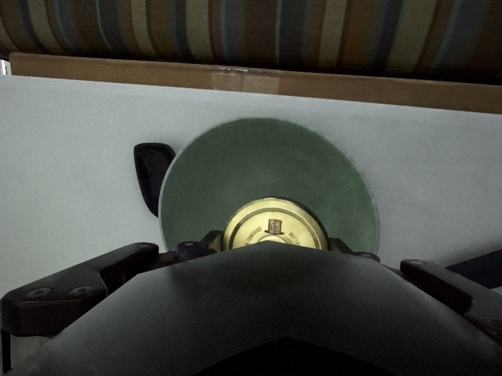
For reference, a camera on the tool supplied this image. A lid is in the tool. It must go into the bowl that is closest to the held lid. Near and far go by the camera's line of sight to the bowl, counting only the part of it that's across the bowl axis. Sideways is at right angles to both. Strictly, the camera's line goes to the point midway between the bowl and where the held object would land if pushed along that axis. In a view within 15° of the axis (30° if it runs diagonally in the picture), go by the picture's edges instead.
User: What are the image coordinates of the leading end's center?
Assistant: x=274, y=249
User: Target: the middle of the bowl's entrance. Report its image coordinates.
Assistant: x=257, y=231
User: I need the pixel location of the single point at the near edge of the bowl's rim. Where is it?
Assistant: x=305, y=128
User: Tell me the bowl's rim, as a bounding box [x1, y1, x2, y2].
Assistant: [161, 118, 375, 325]
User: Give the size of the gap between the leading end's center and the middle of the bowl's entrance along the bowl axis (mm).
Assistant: 9
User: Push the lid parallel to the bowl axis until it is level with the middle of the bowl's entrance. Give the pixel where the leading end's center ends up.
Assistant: x=277, y=243
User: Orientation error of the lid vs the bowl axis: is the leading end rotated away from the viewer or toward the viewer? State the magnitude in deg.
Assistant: 11° away
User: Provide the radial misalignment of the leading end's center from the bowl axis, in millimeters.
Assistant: 15
